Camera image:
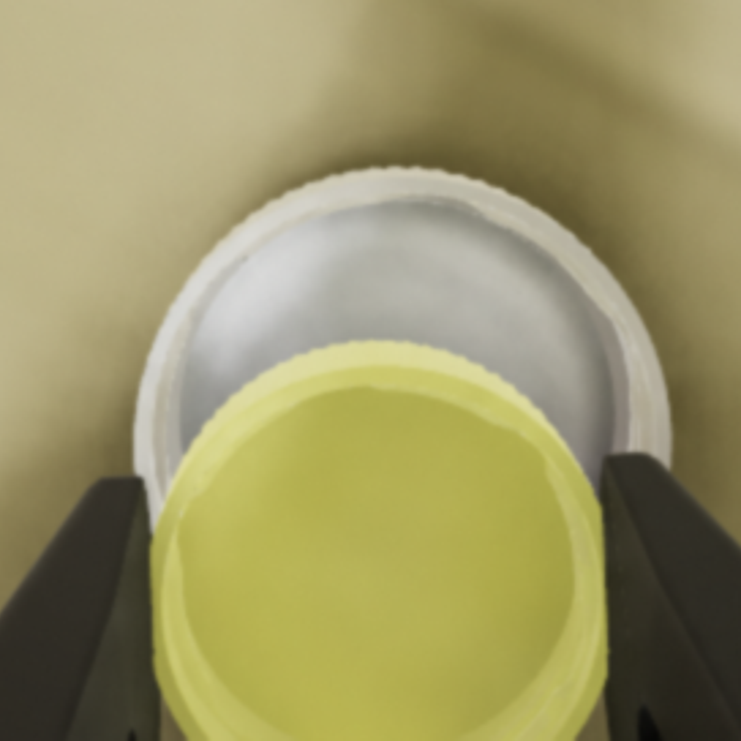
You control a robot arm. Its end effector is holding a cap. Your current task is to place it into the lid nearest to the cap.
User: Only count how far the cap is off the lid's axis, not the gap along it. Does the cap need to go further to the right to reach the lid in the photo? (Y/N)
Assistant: Y
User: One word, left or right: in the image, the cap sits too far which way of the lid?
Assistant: left
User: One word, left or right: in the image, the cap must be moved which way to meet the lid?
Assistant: right
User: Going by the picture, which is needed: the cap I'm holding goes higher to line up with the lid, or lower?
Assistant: higher
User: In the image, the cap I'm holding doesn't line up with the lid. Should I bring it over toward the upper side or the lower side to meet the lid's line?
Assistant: upper
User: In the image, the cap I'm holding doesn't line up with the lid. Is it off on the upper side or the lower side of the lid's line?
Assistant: lower
